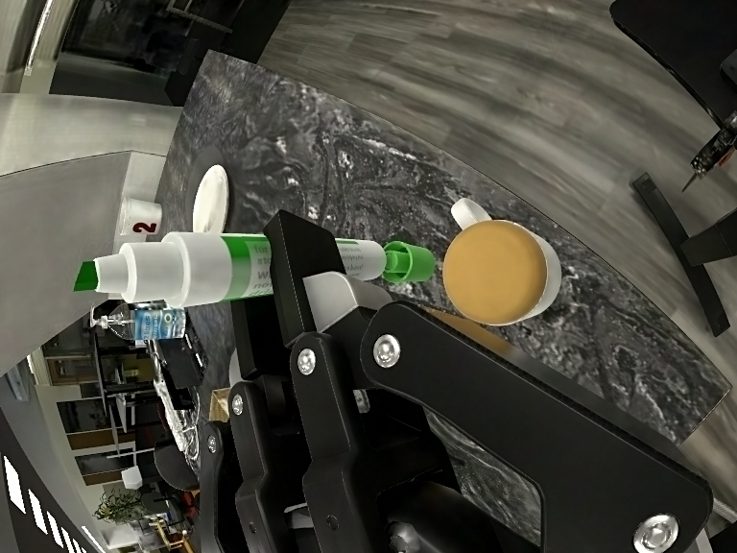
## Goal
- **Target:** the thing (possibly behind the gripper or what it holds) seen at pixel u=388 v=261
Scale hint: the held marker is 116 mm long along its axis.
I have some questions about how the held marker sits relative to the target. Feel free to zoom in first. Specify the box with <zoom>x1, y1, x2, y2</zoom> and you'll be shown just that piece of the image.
<zoom>320, 220, 420, 320</zoom>
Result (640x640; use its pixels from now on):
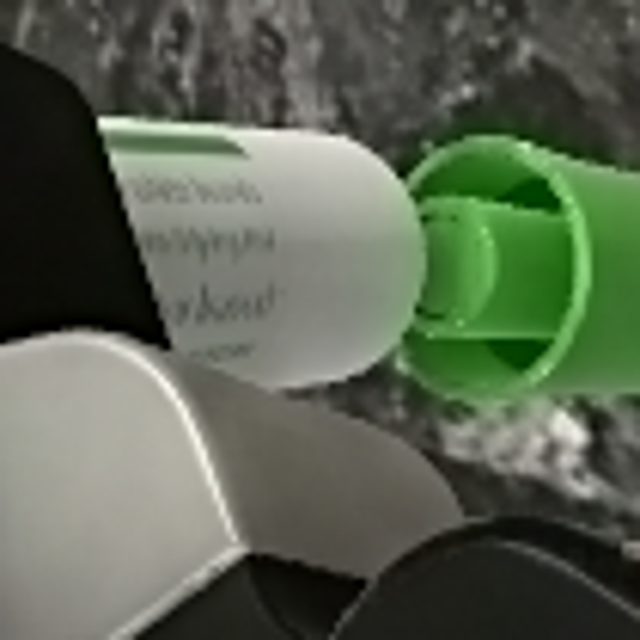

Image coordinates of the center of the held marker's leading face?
(317, 257)

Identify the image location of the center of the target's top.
(436, 265)

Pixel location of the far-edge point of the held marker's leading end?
(212, 250)

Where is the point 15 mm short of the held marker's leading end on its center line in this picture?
(204, 262)

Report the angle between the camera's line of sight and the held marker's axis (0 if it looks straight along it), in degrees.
28°

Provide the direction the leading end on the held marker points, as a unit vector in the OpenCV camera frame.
[0.47, -0.06, 0.88]

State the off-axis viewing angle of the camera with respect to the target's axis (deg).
37°

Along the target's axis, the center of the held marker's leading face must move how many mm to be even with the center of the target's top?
4.3 mm

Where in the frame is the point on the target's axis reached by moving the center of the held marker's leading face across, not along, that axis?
(397, 262)

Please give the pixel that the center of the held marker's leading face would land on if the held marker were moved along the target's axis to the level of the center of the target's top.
(357, 261)

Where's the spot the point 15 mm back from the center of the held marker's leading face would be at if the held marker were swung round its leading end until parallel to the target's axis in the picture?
(166, 245)

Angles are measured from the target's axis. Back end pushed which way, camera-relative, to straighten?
Away from the camera.

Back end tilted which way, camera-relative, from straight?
Toward the camera.

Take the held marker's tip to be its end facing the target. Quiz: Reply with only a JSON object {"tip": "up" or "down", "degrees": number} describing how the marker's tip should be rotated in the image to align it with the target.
{"tip": "down", "degrees": 3}

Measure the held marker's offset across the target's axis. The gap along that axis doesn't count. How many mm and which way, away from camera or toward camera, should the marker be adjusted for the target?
6.9 mm toward the camera.

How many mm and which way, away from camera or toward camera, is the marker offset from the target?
6.9 mm away from the camera.
